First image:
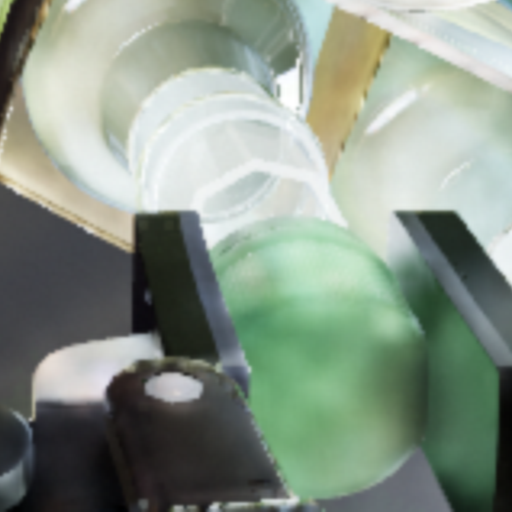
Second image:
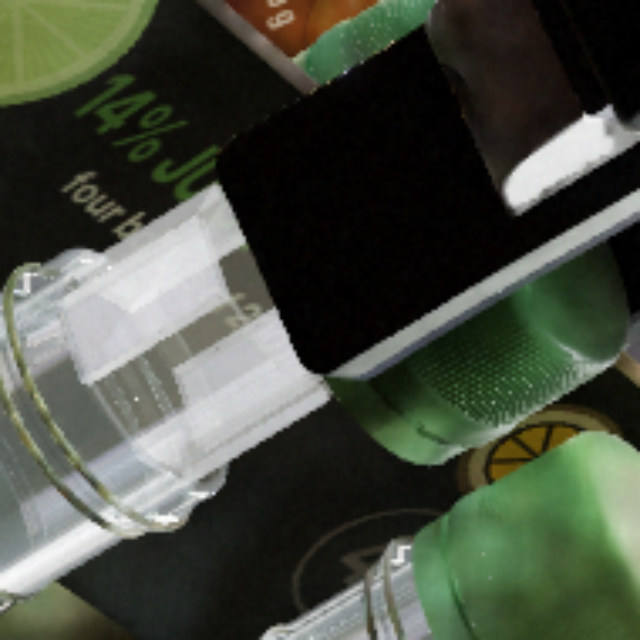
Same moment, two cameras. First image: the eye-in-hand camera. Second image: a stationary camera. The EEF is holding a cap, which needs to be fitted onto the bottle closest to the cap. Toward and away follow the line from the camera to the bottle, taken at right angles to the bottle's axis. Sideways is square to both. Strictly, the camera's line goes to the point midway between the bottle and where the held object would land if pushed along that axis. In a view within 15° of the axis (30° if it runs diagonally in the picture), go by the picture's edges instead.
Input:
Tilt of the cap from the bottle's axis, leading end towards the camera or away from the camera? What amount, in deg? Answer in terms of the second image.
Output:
Away, 4°
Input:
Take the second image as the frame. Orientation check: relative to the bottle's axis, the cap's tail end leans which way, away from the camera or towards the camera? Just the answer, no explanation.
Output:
Towards
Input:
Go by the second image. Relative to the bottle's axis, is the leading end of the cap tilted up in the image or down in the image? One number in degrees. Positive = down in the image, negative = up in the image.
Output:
-1
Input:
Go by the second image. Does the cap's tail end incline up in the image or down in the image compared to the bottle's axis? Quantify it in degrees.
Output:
Down, 1°
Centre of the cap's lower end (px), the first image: (288, 312)
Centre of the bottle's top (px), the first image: (262, 239)
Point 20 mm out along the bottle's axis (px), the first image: (306, 315)
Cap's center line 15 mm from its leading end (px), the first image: (314, 380)
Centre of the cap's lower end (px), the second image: (366, 333)
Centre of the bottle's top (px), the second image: (271, 291)
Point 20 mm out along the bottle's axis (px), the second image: (464, 173)
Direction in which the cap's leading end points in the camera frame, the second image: [-0.79, 0.46, 0.40]
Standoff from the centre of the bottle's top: 5 mm
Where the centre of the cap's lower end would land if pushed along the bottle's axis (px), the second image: (315, 364)
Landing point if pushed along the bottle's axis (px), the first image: (277, 292)
